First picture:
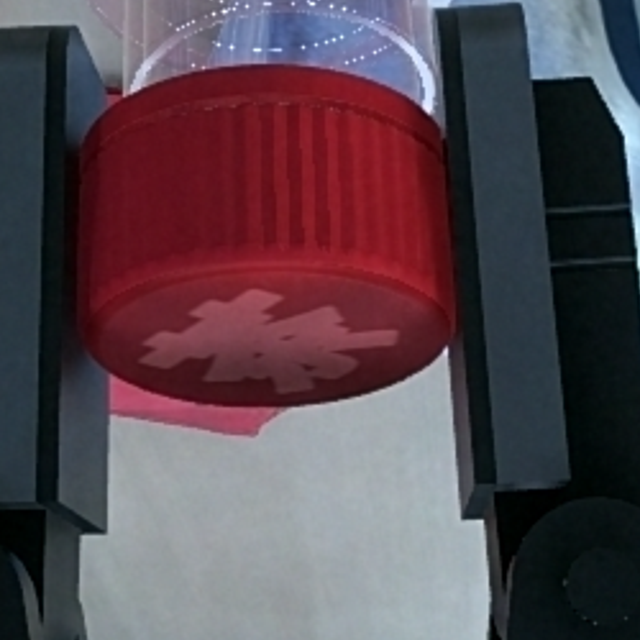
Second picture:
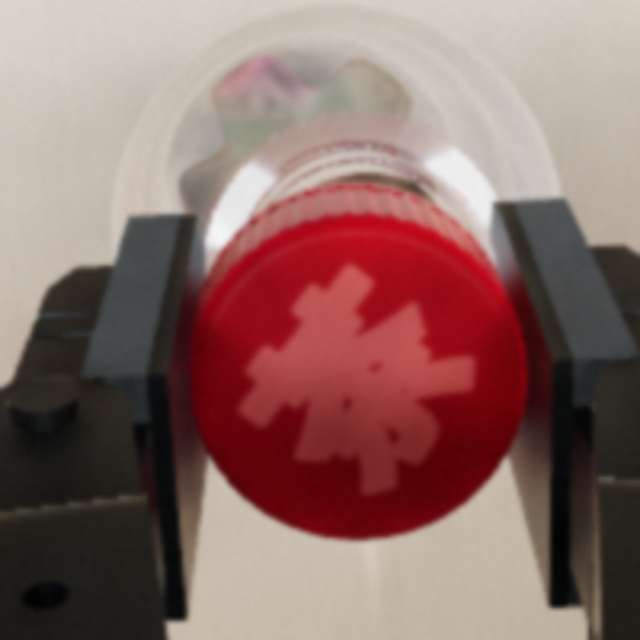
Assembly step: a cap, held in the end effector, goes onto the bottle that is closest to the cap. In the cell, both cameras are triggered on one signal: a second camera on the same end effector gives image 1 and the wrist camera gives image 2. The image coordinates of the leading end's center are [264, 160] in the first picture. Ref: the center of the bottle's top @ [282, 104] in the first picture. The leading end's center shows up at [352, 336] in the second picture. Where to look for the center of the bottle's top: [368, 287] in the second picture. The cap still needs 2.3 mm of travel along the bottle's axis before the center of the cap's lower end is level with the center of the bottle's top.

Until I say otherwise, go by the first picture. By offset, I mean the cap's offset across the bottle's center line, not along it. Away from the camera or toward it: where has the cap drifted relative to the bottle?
Away from it

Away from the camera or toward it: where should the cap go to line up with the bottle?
Toward it

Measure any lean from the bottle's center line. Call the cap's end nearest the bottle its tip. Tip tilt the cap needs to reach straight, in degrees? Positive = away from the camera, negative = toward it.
+6°

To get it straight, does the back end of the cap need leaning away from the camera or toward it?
Toward the camera
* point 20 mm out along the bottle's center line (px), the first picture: [293, 325]
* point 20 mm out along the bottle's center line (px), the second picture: [382, 318]
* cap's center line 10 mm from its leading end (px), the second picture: [354, 365]
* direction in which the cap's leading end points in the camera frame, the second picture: [0.01, -0.19, 0.98]
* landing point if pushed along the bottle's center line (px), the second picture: [351, 332]
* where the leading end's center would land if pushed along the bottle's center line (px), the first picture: [263, 137]
